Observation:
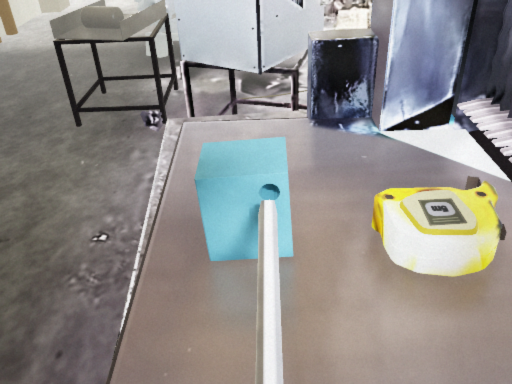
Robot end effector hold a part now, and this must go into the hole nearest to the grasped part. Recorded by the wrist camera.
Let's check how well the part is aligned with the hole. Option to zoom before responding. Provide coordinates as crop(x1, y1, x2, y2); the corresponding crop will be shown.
crop(220, 150, 320, 250)
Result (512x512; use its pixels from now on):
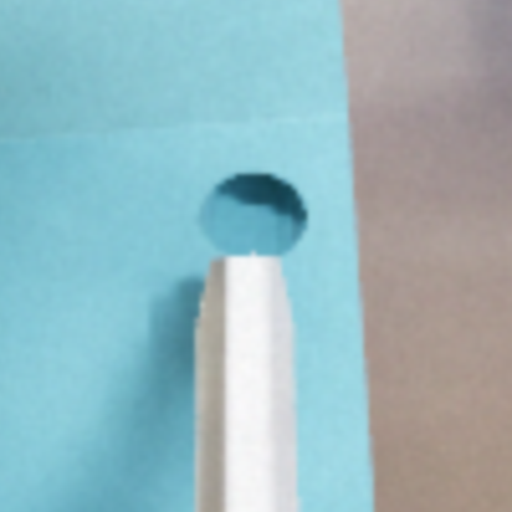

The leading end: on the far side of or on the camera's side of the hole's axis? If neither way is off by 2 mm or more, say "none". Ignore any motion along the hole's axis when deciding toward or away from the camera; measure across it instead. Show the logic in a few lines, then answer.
Leading end at (244, 259), hole at (251, 217)
Gap along the axis ≈ 12.6 mm
Pushed straight in, it lands at (244, 182)
Its miss has a component of 35.0 px towards the camera
Scale that way ≈ 9.1 px/mm
Offset = 35.0 / 9.1 = 3.8 mm
=> Camera's side

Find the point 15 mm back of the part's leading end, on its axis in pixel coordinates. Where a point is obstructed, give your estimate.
(243, 355)

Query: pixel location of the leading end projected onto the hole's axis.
(252, 295)
